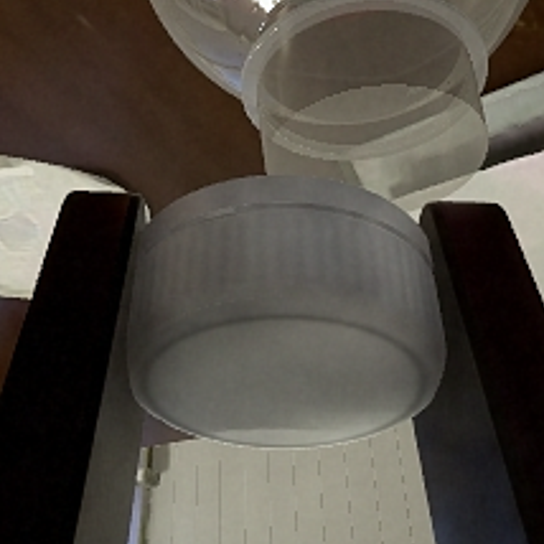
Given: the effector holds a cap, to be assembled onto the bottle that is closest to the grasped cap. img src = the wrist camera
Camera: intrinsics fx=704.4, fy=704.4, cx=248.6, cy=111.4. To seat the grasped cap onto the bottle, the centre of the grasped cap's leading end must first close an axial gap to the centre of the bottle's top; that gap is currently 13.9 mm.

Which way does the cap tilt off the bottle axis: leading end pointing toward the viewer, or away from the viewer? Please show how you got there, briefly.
If it were straight, the cap would be seen about 62° from end-on
It's seen about 56° from end-on
Its back end leans 62 - 56 = 6° toward the viewer, so its leading end points away from the viewer
=> Away
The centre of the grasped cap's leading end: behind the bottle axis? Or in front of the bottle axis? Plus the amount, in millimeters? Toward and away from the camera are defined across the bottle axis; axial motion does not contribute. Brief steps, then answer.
Leading end at x=280, y=271, bottle at x=375, y=159
Gap along the axis ≈ 13.9 mm
Pushed straight on, it lands at x=274, y=156
Its miss has a component of 13.7 px toward the viewer
Scale that way ≈ 5.42 px/mm
Offset = 13.7 / 5.42 = 2.5 mm
=> In front, 2.5 mm
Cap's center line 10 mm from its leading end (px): x=282, y=370
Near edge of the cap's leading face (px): x=260, y=172
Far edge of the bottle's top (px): x=376, y=219
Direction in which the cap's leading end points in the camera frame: [0.02, -0.68, 0.73]
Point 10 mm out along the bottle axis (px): x=388, y=238
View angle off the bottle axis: 54°
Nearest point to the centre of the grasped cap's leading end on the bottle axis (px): x=394, y=274
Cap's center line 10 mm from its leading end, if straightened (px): x=286, y=375
